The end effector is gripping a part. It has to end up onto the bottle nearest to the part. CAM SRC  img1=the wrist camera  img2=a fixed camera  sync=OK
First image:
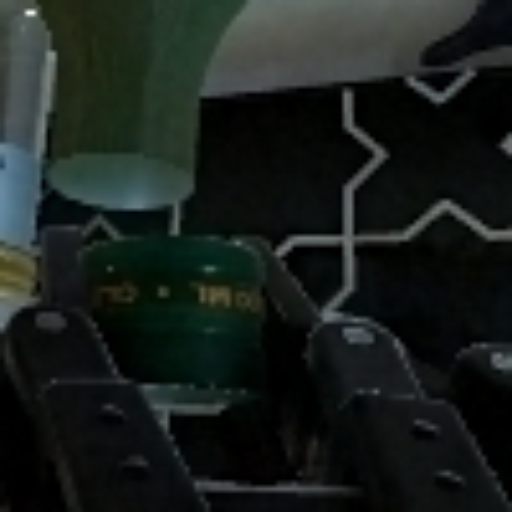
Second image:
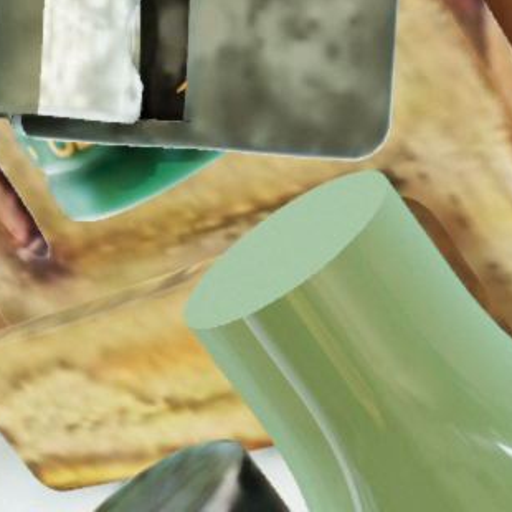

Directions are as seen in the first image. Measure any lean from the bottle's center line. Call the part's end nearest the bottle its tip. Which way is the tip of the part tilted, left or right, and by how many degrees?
Left, 4 degrees
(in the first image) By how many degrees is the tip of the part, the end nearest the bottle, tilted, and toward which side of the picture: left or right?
4° to the left
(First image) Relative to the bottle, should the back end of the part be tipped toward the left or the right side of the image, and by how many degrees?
Toward the left side, 4 degrees
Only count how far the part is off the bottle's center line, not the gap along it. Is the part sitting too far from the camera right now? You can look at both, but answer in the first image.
Yes
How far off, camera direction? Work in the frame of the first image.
1.5 mm too far from the camera.
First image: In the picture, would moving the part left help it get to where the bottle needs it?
Yes
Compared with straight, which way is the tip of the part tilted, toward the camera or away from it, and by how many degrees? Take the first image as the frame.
Toward the camera, 4°
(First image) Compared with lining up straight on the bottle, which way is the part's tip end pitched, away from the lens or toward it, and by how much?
Toward the lens, 4°
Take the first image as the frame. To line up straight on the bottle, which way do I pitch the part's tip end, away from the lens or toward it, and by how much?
Away from the lens, 4°
